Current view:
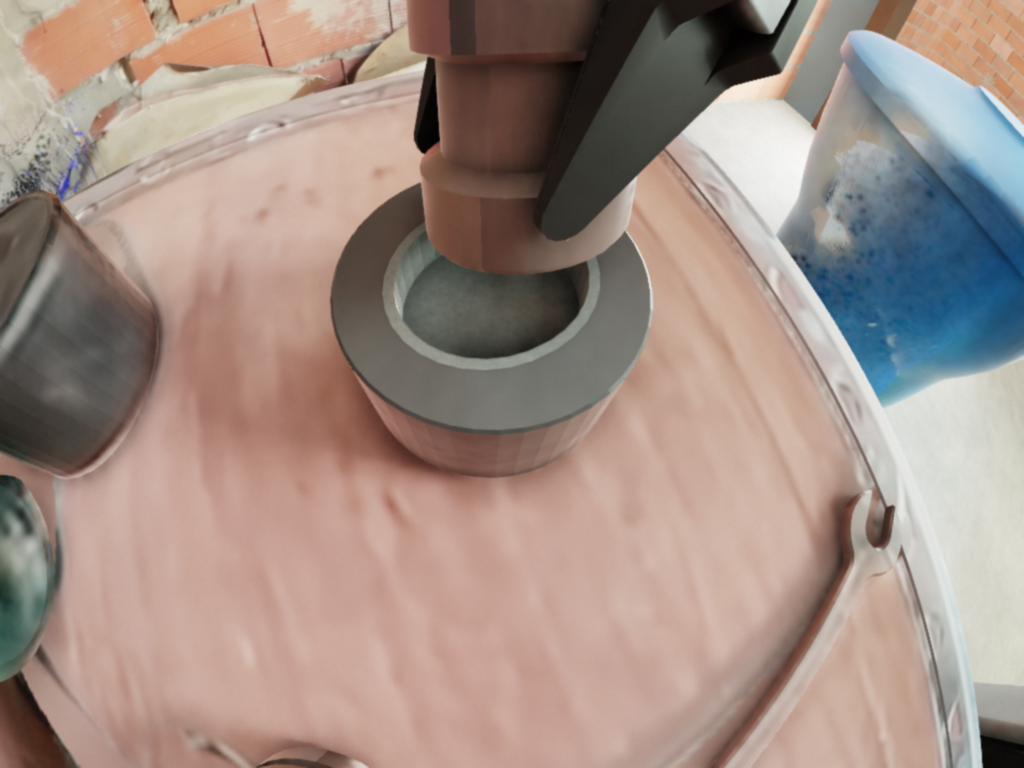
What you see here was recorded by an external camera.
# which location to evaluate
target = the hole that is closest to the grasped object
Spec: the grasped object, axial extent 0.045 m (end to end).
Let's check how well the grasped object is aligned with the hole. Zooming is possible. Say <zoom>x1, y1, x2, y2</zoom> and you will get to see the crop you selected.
<zoom>200, 0, 760, 560</zoom>
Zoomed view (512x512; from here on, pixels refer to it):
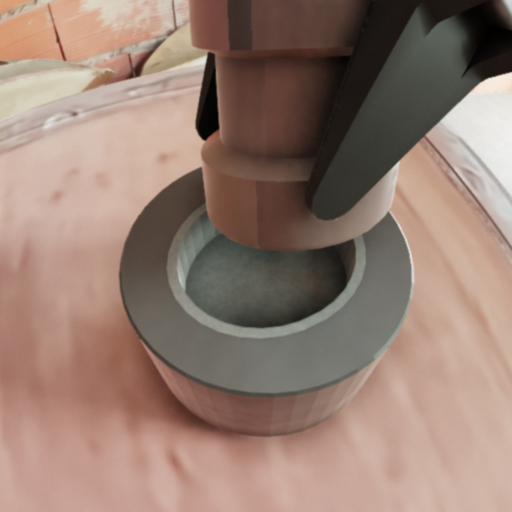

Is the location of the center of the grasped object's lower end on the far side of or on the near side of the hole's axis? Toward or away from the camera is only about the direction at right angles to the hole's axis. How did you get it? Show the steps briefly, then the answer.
Lower end at [300, 199], hole at [267, 249]
Gap along the axis ≈ 10.8 mm
Pushed straight in, it lands at [296, 235]
Its miss has a component of 16.8 px to the far side
Scale that way ≈ 3.84 px/mm
Offset = 16.8 / 3.84 = 4.4 mm
Final answer: far side

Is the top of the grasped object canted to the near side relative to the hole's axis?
no

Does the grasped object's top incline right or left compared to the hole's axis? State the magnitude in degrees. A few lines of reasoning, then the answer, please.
Lower end at [300, 199]
30 mm back along its center line: [291, 39]
If it were straight, that would be at [318, 55]
The difference has a component of 28.3 px left
At about 7.02 px/mm, that's 28.3 / 7.02 = 4.0 mm
Its top leans asin(4.0 / 30) = 8° that way, so its lower end points right
Final answer: left, 8 deg

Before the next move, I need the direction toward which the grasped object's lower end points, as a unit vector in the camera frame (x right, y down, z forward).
[0.06, 0.63, 0.78]
